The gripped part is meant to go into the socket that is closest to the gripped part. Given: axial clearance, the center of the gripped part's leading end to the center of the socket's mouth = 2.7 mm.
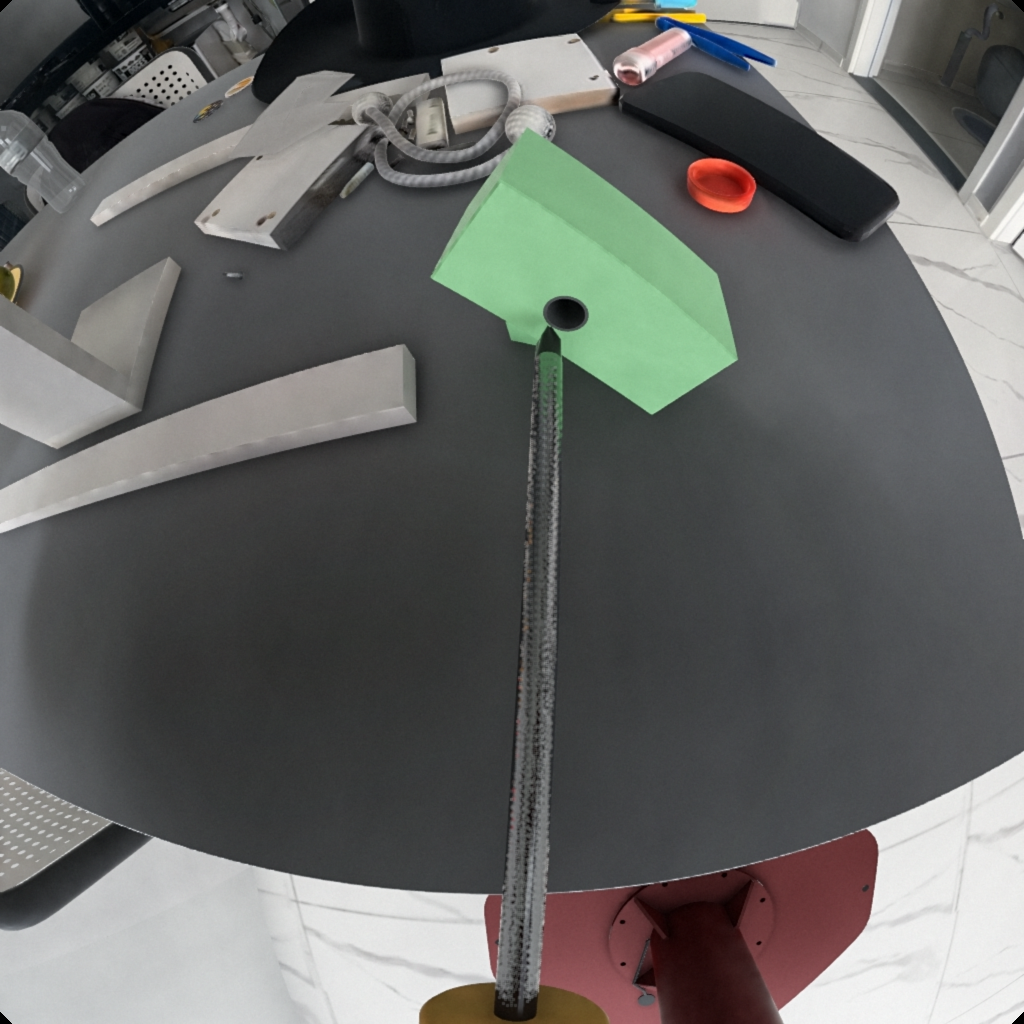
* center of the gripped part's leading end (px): (548, 327)
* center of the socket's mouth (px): (565, 314)
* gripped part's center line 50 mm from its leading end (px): (543, 516)
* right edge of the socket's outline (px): (585, 317)
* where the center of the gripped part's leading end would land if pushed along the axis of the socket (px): (550, 320)
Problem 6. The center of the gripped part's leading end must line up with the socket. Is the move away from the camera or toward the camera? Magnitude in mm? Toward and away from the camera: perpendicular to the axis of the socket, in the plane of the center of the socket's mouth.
toward, 3 mm
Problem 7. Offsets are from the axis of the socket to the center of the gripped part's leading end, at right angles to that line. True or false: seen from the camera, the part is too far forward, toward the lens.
False
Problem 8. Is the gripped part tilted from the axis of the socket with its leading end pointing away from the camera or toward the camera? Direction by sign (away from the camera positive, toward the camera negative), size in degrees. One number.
1
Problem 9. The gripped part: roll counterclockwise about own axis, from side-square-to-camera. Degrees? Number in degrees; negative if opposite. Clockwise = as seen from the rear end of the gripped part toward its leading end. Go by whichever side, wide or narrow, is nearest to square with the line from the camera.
-23
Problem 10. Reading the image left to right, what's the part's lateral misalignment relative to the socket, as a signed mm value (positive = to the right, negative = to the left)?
-3 mm
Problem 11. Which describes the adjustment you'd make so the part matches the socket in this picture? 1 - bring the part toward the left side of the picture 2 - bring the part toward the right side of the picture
2
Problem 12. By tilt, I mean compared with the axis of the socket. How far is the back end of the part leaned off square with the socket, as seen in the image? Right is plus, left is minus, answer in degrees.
5°
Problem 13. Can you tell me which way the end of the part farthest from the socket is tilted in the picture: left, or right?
Right
